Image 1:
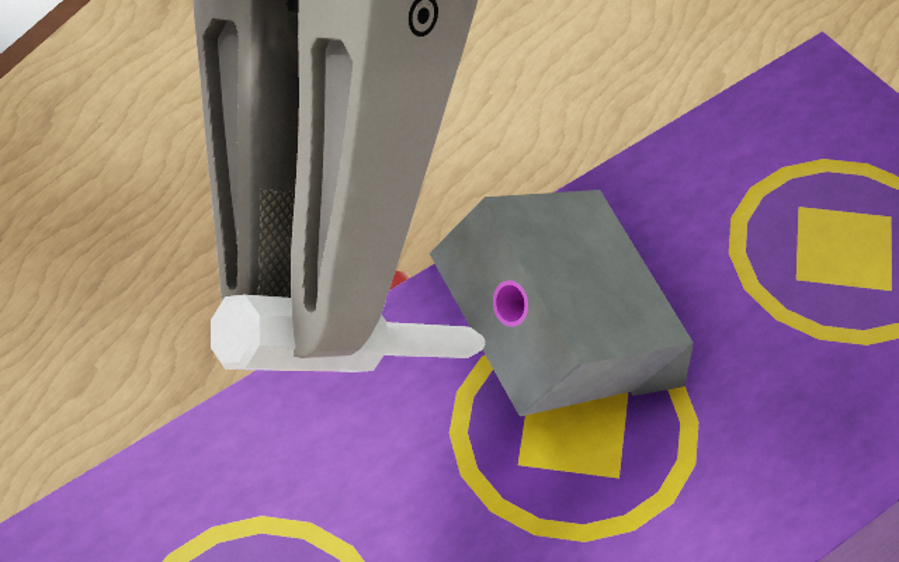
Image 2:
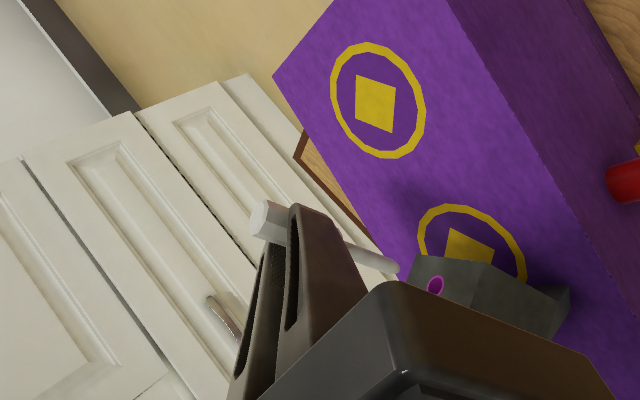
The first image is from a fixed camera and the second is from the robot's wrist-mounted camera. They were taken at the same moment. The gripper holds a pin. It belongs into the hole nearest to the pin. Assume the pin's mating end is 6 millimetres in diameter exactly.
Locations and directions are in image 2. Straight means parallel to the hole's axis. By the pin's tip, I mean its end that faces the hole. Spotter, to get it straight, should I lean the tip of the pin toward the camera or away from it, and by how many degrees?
Toward the camera, 6.7°
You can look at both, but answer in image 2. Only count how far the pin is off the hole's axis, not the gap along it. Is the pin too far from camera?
Yes
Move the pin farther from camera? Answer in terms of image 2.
No
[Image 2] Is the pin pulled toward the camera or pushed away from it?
pushed
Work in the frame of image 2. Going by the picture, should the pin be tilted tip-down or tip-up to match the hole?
tip-down
